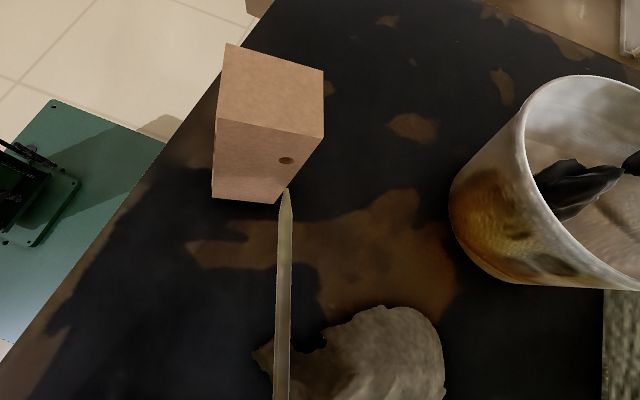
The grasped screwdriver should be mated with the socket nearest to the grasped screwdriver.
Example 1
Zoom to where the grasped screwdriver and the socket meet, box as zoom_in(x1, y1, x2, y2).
zoom_in(220, 140, 320, 240)
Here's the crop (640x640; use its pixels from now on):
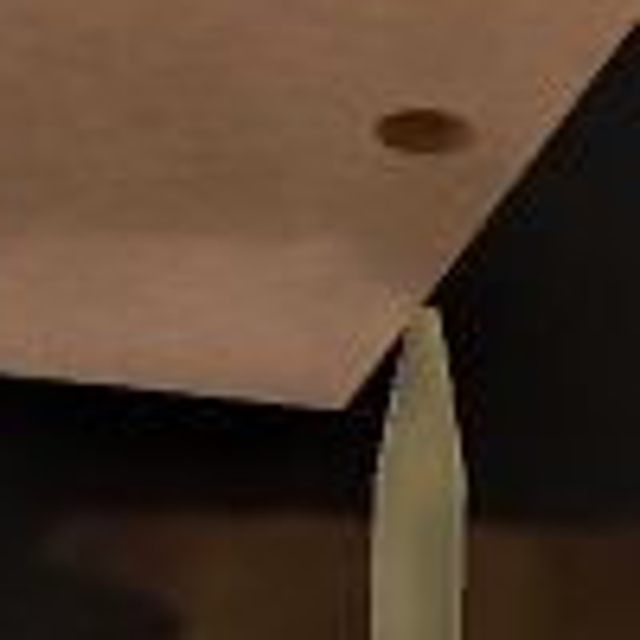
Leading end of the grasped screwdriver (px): [424, 311]
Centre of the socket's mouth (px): [426, 133]
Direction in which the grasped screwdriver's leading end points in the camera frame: [-0.02, -0.96, 0.28]
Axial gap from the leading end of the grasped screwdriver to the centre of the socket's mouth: 11.8 mm
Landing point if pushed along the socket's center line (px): [429, 162]
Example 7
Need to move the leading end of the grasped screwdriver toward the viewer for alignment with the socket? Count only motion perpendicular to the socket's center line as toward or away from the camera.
Yes
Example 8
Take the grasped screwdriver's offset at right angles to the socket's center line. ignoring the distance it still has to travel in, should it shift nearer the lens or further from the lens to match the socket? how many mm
nearer the lens, 4.6 mm
